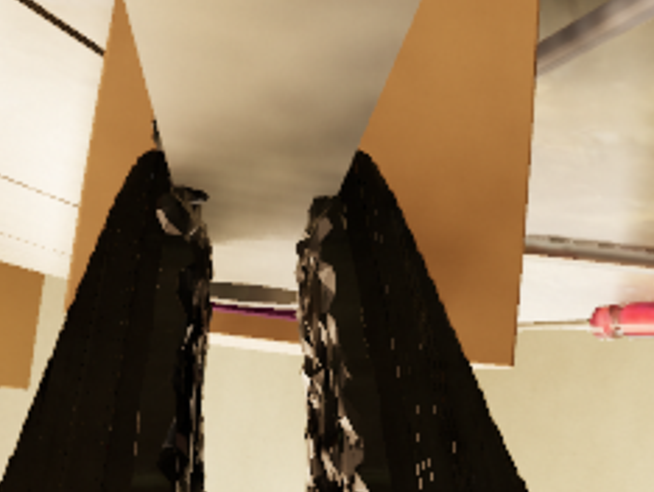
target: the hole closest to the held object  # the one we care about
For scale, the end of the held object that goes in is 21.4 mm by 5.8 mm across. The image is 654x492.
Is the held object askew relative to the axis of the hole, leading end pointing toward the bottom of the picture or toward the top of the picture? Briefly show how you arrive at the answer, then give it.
Leading end at (248, 281)
50 mm back along its center line: (256, 181)
If it were straight, that would be at (250, 217)
The difference has a component of 37.0 px toward the top of the picture
At about 13.96 px/mm, that's 37.0 / 13.96 = 2.7 mm
Its rear end leans asin(2.7 / 50) = 3° that way, so its leading end points toward the bottom of the picture
=> down

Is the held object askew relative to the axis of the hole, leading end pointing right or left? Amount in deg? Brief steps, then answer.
Leading end at (248, 281)
50 mm back along its center line: (256, 181)
If it were straight, that would be at (250, 217)
The difference has a component of 6.0 px right
At about 14.16 px/mm, that's 6.0 / 14.16 = 0.4 mm
Its rear end leans asin(0.4 / 50) = 0° that way
=> 0°

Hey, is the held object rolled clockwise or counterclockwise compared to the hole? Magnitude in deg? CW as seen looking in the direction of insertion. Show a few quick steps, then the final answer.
Across its leading end, its midline runs from (200, 277) to (296, 286)
Matched to the hole, that would run from (200, 275) to (296, 287)
So it's rolled about 2° counterclockwise
=> counterclockwise, 2°

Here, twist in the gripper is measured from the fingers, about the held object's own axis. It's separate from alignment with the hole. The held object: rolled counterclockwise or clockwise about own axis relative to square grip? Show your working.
Across its leading end, its midline runs from (200, 277) to (296, 286)
Square in the fingers, that would run from (200, 281) to (296, 281)
So it's rolled about 6° clockwise
=> clockwise

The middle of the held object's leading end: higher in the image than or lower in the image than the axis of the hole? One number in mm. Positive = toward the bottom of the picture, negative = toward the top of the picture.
-0.1
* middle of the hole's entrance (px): (300, 286)
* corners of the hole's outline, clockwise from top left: (209, 242), (398, 266), (391, 329), (201, 305)
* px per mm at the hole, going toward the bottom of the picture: 8.1
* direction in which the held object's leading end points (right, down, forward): [-0.08, 0.27, 0.96]

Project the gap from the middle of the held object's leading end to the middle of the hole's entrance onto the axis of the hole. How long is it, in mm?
Unclear when looking along the axis: roughly 1 to 14 mm. A side view would settle it.
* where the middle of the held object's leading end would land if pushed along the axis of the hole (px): (248, 285)
